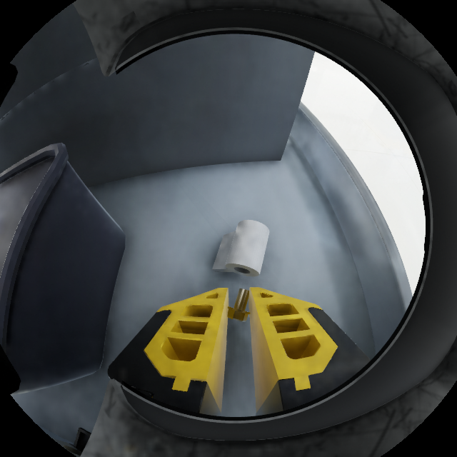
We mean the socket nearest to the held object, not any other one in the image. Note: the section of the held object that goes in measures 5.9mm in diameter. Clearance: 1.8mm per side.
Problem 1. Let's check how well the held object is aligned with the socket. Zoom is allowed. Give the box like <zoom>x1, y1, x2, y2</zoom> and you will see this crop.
<zoom>200, 240, 300, 340</zoom>
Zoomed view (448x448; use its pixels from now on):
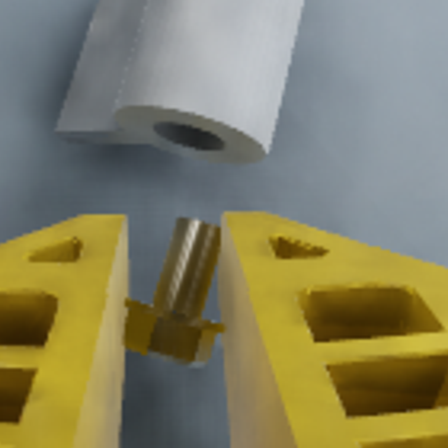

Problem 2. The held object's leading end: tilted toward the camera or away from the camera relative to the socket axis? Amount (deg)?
Toward, 5°

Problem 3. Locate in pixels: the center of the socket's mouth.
(189, 136)

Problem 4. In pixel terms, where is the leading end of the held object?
(201, 223)

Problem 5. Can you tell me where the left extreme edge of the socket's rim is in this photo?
(152, 126)

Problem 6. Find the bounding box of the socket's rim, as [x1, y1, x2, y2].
[152, 122, 226, 150]

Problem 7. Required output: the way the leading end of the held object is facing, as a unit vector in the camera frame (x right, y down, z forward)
[0.28, -0.88, 0.37]

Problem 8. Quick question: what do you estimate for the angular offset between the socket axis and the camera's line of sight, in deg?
74°

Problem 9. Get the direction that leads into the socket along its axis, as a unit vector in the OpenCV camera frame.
[0.28, -0.84, 0.45]

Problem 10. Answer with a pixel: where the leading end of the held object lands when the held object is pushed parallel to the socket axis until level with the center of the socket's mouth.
(223, 141)
